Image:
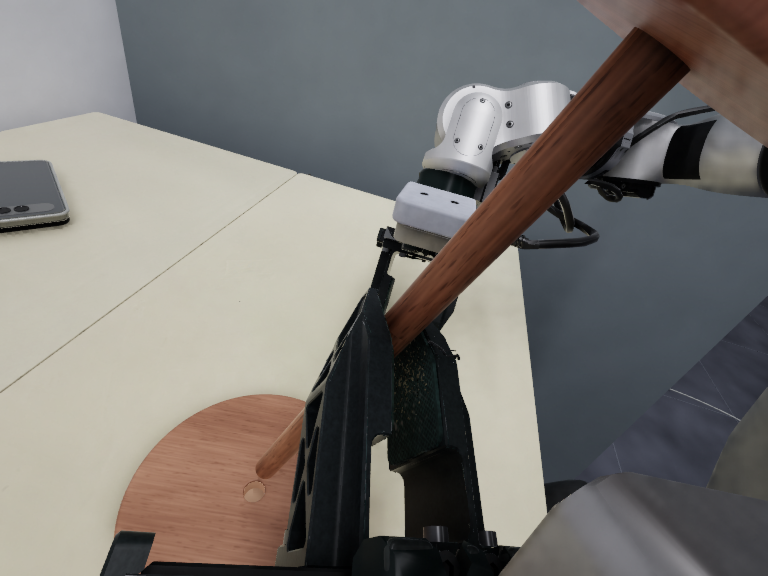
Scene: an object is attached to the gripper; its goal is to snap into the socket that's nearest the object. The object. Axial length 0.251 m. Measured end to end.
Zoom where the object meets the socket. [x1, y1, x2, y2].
[180, 440, 310, 570]
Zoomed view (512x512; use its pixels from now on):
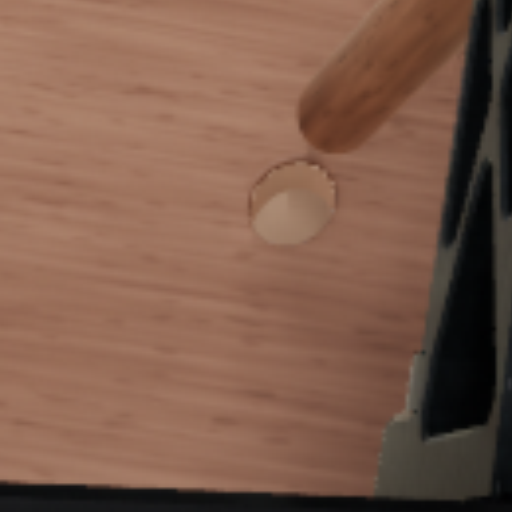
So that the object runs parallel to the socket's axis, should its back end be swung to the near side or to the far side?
far side
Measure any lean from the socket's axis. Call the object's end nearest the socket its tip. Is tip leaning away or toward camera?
away
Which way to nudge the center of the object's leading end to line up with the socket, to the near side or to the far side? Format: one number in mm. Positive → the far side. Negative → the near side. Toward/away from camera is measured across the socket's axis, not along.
+3.1
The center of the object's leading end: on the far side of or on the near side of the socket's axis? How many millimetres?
near side, 3.1 mm
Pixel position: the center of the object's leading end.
(337, 111)
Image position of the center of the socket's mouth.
(292, 200)
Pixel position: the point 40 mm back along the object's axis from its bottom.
(427, 17)
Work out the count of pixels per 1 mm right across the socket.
6.8
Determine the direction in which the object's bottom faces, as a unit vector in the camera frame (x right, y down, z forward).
[-0.48, 0.60, 0.64]
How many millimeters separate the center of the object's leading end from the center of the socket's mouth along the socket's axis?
33.1 mm
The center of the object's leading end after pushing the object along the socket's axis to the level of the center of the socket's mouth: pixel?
(333, 215)
